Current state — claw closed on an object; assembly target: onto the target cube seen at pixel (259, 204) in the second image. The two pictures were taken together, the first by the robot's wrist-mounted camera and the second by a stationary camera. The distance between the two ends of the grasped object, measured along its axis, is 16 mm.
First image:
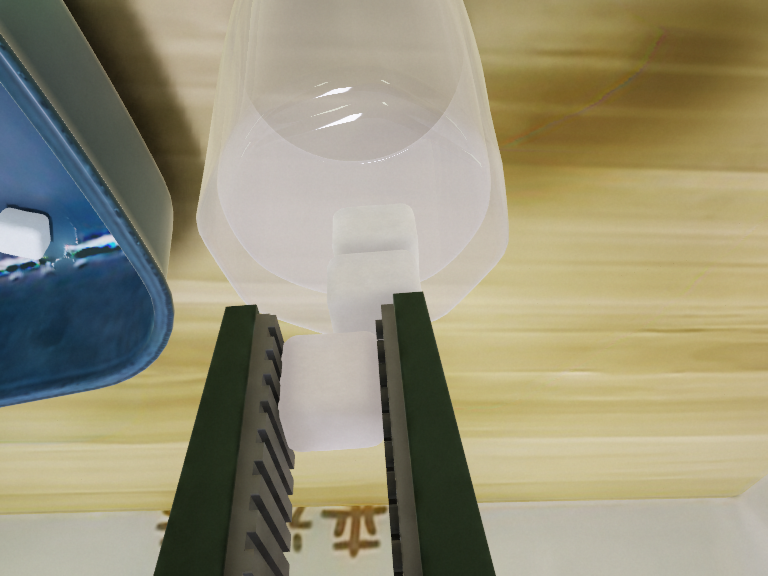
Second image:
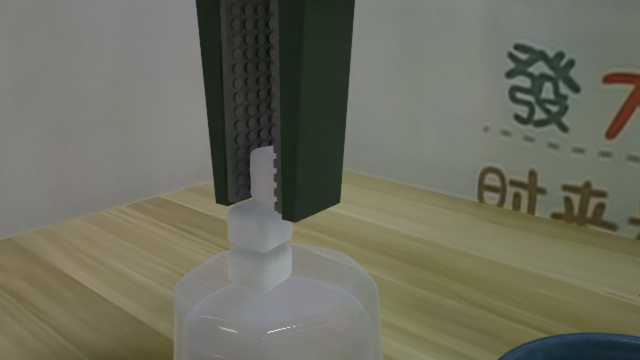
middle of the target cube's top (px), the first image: [377, 330]
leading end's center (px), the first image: [333, 348]
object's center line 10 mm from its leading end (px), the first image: [333, 400]
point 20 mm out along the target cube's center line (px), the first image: [384, 434]
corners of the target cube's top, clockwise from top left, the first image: [328, 304], [420, 297], [420, 353], [339, 359]
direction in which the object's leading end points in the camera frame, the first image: [-0.07, -0.75, 0.66]
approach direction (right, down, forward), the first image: [-0.06, -0.71, 0.70]
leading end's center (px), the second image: [280, 200]
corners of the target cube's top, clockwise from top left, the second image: [225, 207], [256, 194], [292, 202], [262, 216]
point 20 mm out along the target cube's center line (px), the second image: [256, 143]
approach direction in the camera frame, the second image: [0.01, 0.96, 0.29]
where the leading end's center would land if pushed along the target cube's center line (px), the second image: [280, 208]
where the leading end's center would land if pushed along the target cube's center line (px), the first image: [333, 337]
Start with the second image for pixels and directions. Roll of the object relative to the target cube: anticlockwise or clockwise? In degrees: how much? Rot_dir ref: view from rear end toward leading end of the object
3° clockwise
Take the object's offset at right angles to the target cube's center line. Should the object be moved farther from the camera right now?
Yes
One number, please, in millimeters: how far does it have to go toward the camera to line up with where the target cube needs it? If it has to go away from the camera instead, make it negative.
-4 mm
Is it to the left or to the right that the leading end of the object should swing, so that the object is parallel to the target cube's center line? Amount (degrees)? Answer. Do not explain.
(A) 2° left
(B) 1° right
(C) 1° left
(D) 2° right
D
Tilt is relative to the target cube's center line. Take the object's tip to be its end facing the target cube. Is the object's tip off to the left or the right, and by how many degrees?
The left, 2°
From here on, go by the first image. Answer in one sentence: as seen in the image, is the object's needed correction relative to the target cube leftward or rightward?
Its needed correction is rightward.
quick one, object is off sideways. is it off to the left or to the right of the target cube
to the left
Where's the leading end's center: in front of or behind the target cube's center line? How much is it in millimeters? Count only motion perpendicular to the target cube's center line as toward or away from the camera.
2 mm behind
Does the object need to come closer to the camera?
Yes.
